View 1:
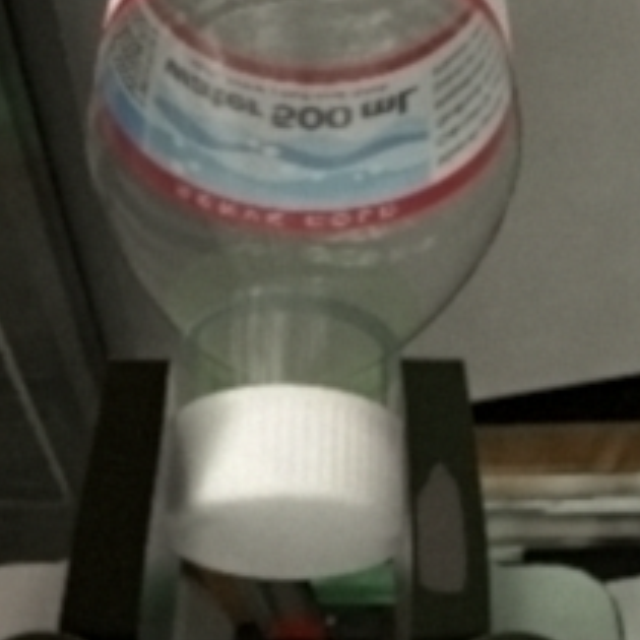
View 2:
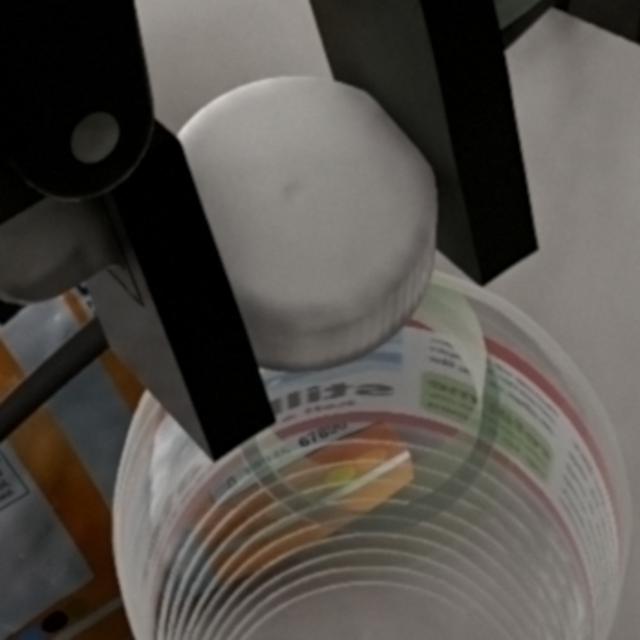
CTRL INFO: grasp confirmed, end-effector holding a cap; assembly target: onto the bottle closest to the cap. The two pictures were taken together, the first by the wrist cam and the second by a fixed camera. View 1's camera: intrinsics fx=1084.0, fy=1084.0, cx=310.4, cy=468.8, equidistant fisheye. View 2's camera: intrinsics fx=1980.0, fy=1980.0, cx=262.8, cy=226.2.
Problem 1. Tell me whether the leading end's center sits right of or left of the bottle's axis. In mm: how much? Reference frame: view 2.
Left, 5.8 mm

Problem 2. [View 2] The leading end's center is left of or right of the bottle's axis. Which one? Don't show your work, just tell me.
Left

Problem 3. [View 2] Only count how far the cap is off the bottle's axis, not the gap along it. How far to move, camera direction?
9.8 mm toward the camera.

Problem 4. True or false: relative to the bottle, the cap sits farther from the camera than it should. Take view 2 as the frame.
True

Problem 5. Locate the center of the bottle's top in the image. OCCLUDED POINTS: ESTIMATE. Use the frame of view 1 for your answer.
[291, 364]

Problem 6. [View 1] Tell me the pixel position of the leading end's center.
[286, 445]

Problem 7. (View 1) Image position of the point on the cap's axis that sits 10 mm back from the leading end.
[284, 531]

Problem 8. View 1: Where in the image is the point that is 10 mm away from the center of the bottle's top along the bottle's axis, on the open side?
[287, 435]

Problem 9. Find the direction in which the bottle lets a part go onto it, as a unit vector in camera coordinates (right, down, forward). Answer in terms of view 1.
[0.03, -0.90, 0.43]

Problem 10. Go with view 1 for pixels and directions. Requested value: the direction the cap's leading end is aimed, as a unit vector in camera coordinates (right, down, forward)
[0.01, -0.91, 0.41]

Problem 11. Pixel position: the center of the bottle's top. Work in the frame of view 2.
[365, 400]

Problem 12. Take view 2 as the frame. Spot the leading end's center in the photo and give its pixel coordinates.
[297, 245]

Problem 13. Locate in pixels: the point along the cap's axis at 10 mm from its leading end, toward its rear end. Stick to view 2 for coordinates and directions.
[295, 197]

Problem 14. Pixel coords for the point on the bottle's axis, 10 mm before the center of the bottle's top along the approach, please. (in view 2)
[364, 361]

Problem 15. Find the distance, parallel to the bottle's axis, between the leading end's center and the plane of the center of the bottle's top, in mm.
17.0 mm

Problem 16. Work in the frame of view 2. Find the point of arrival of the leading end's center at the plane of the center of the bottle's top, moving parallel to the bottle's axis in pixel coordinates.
[304, 318]

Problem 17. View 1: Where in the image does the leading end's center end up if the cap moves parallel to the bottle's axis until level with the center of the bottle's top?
[293, 314]
